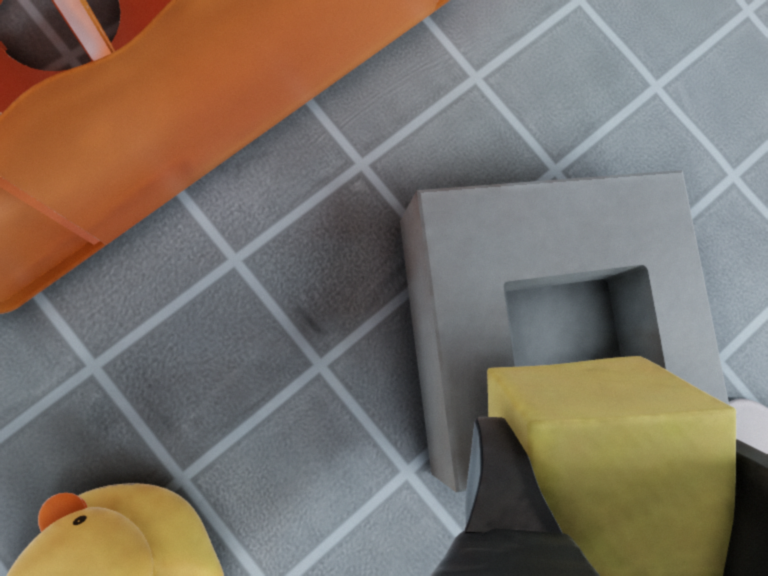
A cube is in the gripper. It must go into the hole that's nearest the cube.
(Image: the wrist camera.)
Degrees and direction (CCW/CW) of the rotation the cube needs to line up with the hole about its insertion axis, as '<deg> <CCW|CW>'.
3 CCW

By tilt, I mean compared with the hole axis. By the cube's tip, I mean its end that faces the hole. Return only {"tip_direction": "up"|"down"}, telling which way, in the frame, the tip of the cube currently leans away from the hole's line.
{"tip_direction": "up"}

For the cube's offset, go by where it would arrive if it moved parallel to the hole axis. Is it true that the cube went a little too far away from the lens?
No

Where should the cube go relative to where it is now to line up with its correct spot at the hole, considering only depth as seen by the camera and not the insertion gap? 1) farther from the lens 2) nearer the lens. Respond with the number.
1

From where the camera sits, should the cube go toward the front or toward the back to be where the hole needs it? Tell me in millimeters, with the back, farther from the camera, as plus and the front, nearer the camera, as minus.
+12.4 mm

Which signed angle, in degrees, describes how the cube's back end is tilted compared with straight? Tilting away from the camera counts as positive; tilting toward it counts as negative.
-6°

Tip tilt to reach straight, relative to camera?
6° toward the camera.

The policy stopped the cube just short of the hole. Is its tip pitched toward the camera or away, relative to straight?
Its tip is pitched away from the camera.

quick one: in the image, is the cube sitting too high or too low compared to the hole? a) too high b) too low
b

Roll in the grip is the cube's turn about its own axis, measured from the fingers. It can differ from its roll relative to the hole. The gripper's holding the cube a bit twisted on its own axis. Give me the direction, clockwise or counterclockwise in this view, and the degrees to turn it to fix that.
Clockwise, 7°

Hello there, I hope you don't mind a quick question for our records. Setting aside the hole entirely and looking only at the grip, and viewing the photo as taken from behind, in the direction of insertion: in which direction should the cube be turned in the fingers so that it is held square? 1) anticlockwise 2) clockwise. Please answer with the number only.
2

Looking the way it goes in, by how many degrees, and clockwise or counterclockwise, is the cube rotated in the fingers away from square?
It's rotated 7° counterclockwise away from square.
